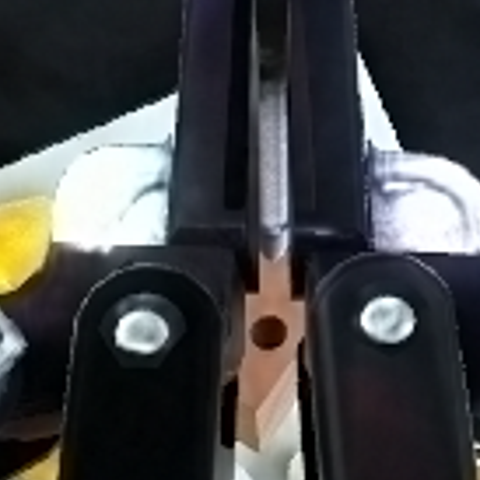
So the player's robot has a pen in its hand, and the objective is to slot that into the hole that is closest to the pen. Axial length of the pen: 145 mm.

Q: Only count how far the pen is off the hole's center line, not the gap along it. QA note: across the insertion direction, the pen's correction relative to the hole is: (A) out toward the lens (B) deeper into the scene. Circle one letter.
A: A

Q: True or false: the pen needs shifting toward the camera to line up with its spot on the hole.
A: True

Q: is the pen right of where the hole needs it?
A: yes

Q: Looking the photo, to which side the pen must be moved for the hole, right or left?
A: Left

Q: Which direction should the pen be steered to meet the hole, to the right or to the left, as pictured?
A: It should be steered to the left.

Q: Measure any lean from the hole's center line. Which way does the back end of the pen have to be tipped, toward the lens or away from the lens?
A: Away from the lens

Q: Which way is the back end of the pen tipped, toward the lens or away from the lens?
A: Toward the lens

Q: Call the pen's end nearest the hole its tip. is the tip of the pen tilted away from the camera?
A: yes
